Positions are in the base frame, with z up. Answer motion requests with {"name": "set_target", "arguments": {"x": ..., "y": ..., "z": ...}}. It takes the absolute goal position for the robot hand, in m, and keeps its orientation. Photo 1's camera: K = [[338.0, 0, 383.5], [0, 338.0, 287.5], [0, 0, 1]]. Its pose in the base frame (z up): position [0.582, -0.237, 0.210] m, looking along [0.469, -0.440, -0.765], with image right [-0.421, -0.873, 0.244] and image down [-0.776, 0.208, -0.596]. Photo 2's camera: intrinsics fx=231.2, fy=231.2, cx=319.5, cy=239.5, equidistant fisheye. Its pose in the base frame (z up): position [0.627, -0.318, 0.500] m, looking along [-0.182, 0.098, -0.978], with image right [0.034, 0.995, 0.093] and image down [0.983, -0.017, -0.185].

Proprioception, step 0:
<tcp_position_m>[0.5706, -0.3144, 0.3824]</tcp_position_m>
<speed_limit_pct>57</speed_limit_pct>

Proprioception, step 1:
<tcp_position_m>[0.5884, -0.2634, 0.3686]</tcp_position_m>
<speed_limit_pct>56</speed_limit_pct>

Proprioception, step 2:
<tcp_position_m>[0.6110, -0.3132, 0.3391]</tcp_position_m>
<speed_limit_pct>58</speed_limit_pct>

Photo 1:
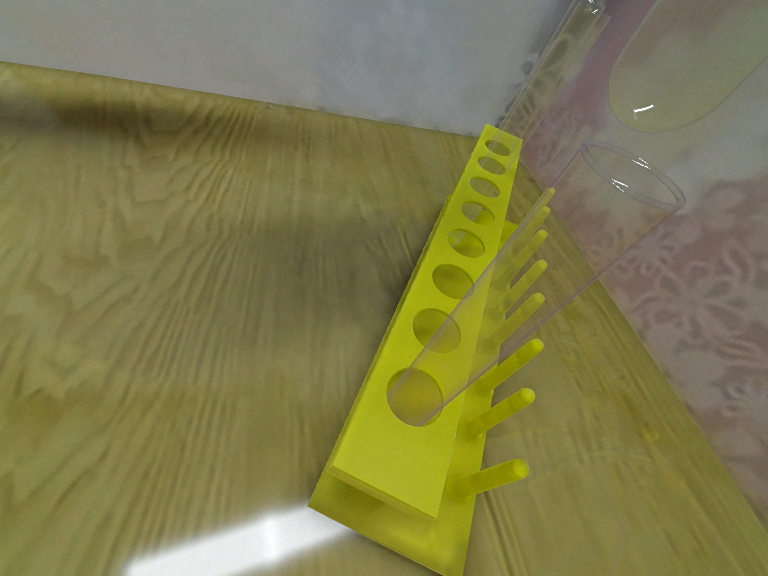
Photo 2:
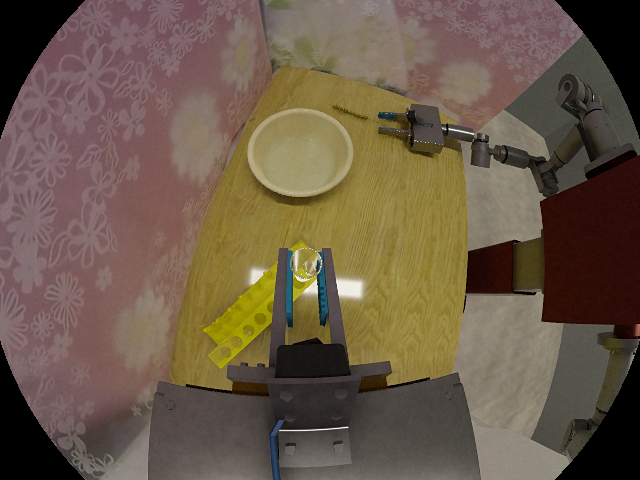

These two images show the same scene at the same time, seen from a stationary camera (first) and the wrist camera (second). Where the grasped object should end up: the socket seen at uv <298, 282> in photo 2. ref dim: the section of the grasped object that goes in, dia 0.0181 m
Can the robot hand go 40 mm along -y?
{"name": "set_target", "arguments": {"x": 0.6110, "y": -0.3532, "z": 0.3391}}
